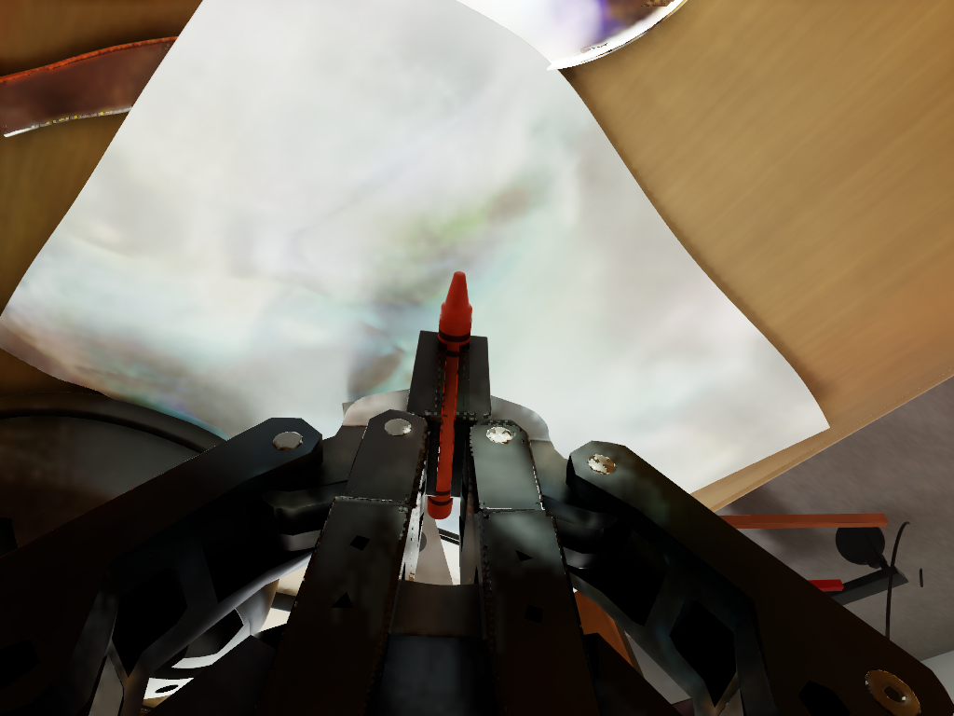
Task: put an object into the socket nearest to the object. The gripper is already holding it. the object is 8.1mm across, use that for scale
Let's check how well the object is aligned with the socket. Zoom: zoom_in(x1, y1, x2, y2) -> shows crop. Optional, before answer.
zoom_in(360, 400, 540, 580)
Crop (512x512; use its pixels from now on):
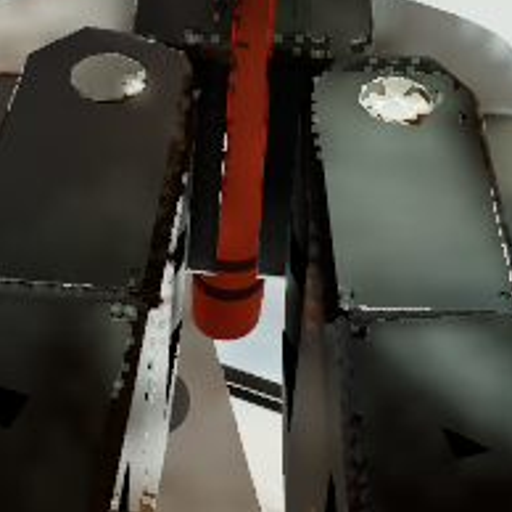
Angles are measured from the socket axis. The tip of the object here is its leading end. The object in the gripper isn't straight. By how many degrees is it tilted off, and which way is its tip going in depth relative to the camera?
5.8°, tip toward the camera
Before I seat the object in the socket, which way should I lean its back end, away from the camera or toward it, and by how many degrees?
Toward the camera, by 5.8 degrees.
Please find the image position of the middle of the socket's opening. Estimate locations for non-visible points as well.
[149, 401]
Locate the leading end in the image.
[225, 315]
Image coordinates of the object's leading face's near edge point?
[224, 343]
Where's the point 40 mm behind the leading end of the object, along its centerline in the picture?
[249, 36]
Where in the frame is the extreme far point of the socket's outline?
[152, 365]
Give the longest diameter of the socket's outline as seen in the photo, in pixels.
82 px
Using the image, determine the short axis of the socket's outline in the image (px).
73 px
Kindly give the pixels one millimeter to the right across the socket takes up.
8.5
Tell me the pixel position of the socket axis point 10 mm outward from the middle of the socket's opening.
[151, 352]
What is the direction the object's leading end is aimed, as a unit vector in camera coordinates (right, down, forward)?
[-0.10, 0.83, 0.55]
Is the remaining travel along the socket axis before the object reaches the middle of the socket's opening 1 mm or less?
no
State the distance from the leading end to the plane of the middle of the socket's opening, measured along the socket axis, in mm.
18.0 mm
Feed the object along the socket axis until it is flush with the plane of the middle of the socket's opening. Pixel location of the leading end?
[217, 405]
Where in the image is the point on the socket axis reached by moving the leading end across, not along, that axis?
[153, 310]
